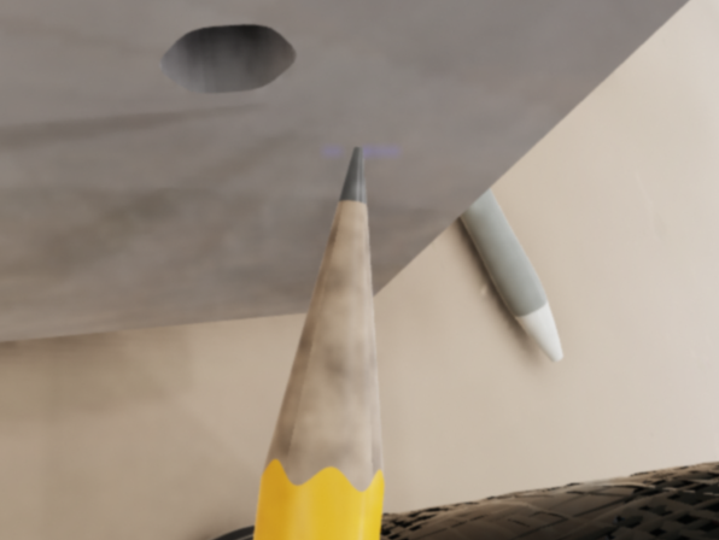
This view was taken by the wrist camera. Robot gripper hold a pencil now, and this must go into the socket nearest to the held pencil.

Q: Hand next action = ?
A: Tilt the pencil's rear end 15° right and 6° closer to the camera, pivoting on its leading end. Move the pencil 7.0 mm left and 6.7 mm closer to the camera. Then push it straight in.
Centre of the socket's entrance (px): [228, 61]
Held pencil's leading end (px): [358, 146]
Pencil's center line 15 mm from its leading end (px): [333, 384]
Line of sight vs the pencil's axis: 73°
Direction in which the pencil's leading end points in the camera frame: [0.10, -0.97, 0.23]
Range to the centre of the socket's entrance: 5.0 cm
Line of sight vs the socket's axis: 60°
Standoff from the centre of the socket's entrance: 3.6 mm
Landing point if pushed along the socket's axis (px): [349, 97]
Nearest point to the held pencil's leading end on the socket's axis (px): [235, 117]
